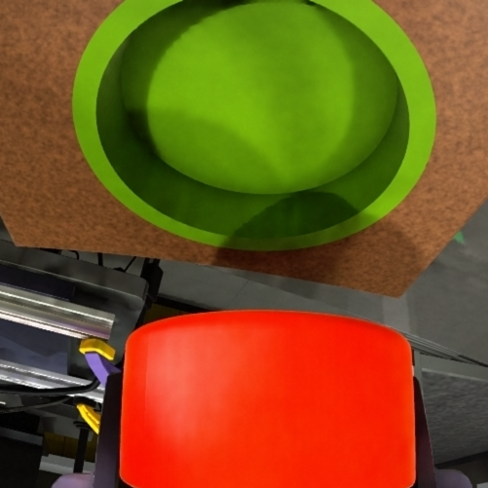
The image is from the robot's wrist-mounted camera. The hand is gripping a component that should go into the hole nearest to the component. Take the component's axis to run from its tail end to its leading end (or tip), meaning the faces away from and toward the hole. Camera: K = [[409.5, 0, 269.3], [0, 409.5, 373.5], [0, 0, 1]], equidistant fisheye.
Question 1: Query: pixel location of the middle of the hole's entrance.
x=248, y=139
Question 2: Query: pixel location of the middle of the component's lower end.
x=269, y=341
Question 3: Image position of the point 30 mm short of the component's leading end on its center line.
x=267, y=461
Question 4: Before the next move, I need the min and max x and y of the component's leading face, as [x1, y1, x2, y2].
[130, 306, 407, 359]
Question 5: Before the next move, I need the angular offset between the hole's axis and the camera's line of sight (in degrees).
37°
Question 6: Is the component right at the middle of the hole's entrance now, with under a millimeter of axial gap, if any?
no
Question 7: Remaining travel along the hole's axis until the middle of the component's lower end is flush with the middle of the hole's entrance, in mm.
38 mm
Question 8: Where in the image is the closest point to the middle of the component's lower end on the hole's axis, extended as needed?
x=227, y=263
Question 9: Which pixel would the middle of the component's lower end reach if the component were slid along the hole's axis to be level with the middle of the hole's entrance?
x=278, y=227
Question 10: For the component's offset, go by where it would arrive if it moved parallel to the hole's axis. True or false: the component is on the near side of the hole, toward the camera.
False
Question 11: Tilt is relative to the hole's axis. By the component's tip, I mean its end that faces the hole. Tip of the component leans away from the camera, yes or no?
No
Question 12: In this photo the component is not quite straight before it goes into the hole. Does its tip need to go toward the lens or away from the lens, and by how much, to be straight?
Away from the lens, 15°
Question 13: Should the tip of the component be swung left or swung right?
It should be swung right.
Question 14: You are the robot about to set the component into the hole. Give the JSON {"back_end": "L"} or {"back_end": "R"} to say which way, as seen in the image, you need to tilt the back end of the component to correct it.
{"back_end": "L"}
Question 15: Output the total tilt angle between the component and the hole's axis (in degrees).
16°
